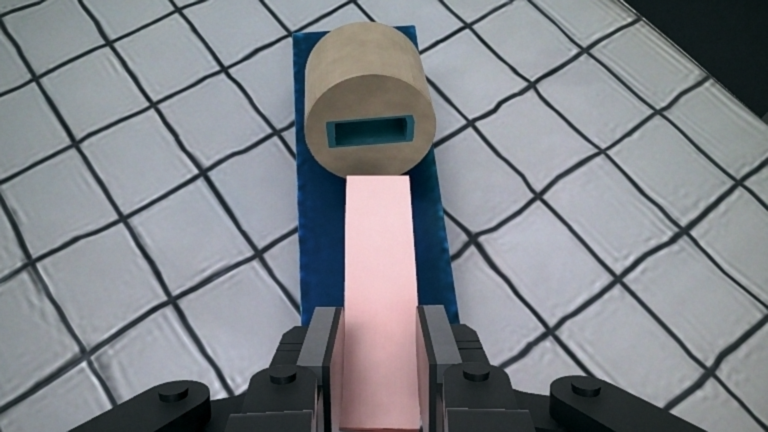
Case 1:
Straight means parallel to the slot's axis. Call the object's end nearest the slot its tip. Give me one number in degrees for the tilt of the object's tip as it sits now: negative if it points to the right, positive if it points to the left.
-5°
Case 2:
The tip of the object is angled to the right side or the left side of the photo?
It is angled to the right side.
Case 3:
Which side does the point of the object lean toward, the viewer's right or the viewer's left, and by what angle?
The viewer's right, 5°
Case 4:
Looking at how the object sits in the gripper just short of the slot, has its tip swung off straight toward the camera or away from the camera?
Its tip has swung 16° toward the camera.
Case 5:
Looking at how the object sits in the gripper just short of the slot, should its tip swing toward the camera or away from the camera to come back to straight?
Its tip should swing 16° away from the camera.
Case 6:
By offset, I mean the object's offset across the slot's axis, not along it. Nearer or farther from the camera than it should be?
farther
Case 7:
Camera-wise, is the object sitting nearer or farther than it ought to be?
farther
